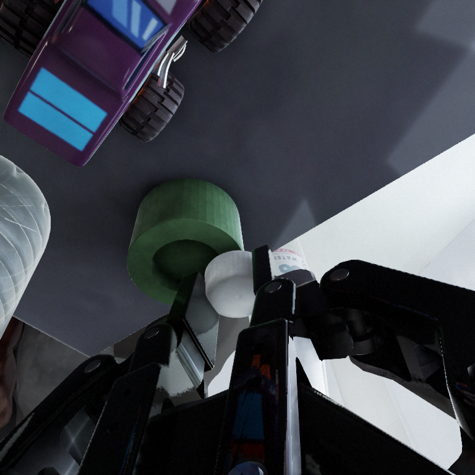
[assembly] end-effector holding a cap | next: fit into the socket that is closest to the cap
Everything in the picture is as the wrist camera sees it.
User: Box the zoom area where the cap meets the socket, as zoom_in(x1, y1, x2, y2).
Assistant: zoom_in(90, 130, 350, 390)
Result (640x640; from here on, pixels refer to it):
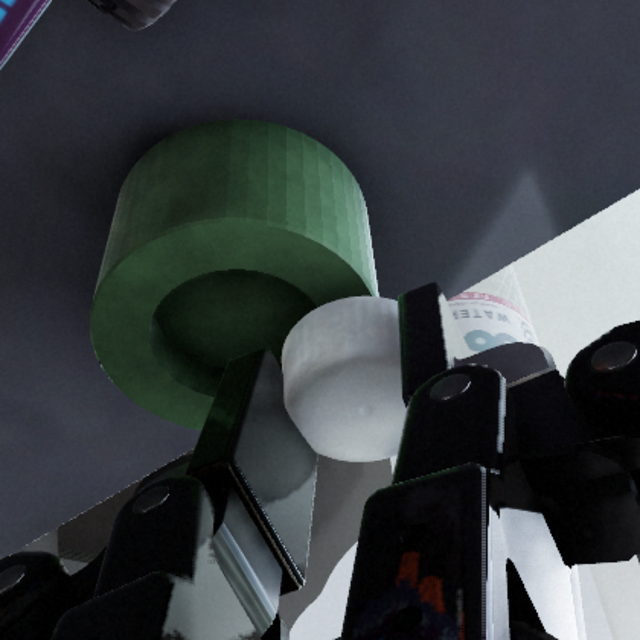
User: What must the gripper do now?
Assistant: Move the cap 20.9 mm to the left and 3.5 mm toward the viewer. Then guide it straight in.
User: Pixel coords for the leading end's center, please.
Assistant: (360, 356)
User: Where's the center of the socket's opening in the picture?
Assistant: (238, 338)
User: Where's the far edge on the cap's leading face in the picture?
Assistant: (359, 411)
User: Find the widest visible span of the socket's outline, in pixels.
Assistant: 176 px
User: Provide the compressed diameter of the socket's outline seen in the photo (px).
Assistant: 129 px
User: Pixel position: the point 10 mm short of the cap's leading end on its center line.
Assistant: (365, 398)
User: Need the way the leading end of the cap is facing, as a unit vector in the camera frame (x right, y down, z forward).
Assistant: [-0.08, -0.61, 0.79]
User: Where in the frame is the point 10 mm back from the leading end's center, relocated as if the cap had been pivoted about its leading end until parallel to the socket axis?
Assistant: (364, 398)
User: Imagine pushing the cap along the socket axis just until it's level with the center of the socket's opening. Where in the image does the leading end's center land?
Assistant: (359, 349)
